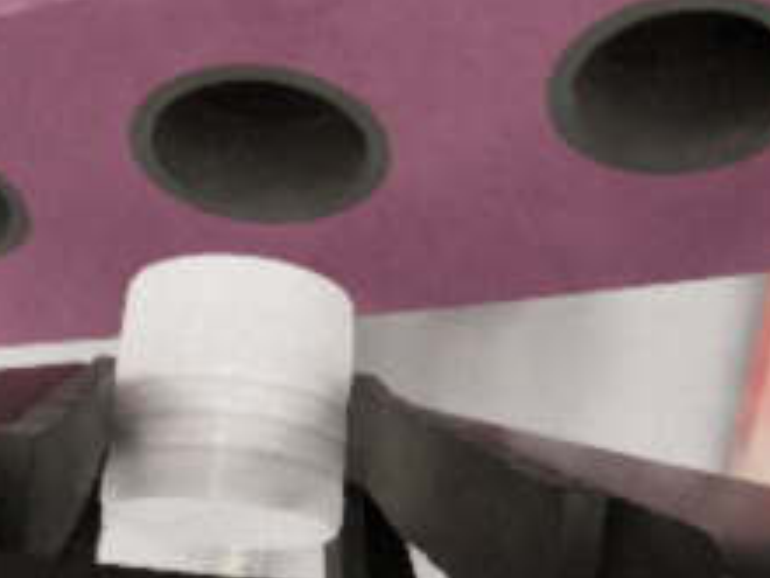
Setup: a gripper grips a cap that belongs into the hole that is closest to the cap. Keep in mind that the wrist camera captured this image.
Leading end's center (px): (240, 303)
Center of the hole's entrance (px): (259, 151)
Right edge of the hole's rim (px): (368, 164)
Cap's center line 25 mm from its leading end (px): (218, 524)
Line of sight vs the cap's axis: 67 degrees
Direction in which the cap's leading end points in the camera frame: [0.08, -0.88, 0.46]
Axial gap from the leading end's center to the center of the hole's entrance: 20.5 mm
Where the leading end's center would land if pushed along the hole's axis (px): (257, 155)
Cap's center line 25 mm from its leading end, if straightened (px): (216, 517)
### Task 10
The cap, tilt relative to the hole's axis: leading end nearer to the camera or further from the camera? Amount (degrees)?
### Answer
Nearer, 6 degrees
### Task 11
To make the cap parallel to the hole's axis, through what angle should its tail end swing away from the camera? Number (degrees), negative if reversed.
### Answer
-6
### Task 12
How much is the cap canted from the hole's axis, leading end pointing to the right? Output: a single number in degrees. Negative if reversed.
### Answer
-1
